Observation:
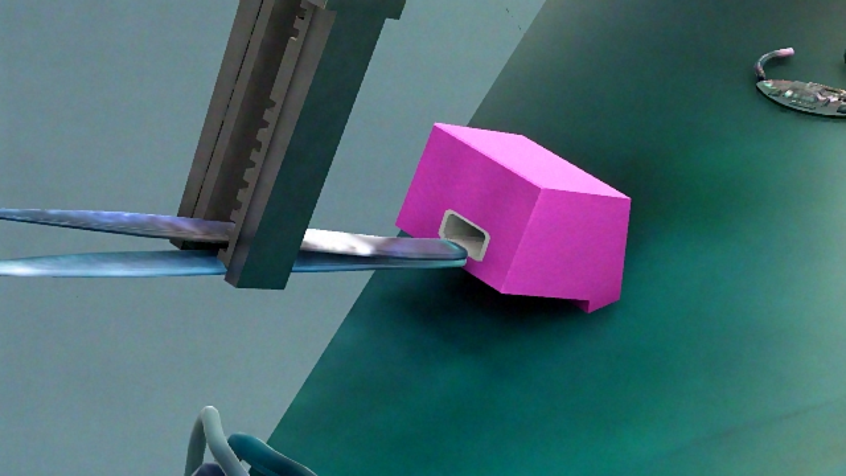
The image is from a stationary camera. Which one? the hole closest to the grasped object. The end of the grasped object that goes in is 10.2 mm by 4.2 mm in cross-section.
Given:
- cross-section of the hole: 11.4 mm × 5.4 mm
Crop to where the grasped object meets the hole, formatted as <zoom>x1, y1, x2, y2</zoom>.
<zoom>300, 150, 500, 350</zoom>
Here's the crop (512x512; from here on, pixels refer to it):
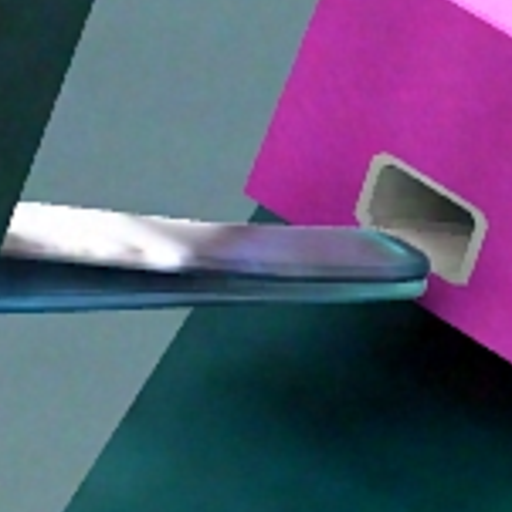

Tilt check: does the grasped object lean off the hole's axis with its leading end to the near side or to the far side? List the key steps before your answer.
Leading end at [406, 262]
30 mm back along its center line: [137, 257]
If it were straight, that would be at [150, 238]
The difference has a component of 11.7 px to the far side
At about 9.63 px/mm, that's 11.7 / 9.63 = 1.2 mm
Its tail end leans asin(1.2 / 30) = 2° that way, so its leading end points to the near side
Answer: near side

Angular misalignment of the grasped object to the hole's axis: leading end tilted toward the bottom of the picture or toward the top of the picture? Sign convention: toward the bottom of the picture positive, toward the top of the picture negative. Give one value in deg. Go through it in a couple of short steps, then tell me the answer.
Leading end at [406, 262]
30 mm back along its center line: [137, 257]
If it were straight, that would be at [150, 238]
The difference has a component of 20.4 px toward the bottom of the picture
At about 13.05 px/mm, that's 20.4 / 13.05 = 1.6 mm
Its tail end leans asin(1.6 / 30) = 3° that way, so its leading end points toward the top of the picture
Answer: -3

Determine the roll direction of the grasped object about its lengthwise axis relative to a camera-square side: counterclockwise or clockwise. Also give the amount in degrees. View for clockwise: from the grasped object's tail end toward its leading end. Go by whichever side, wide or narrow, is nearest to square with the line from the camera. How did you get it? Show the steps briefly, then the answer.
Across its leading end, its midline runs from [401, 280] to [412, 244]
Square to the camera, that would run from [406, 282] to [407, 242]
So it's rolled about 22° clockwise
Answer: clockwise, 22°

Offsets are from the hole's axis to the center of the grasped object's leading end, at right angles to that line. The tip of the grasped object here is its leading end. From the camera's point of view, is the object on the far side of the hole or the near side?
The near side

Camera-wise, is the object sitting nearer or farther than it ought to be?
nearer
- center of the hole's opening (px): [420, 218]
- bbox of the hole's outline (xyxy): [361, 159, 480, 279]
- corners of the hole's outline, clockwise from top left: [385, 159], [480, 218], [456, 279], [361, 219]
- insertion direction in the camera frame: [0.66, 0.07, 0.75]
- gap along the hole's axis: 3.9 mm
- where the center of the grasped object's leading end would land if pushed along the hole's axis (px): [439, 265]
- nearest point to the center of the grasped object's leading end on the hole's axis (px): [388, 215]
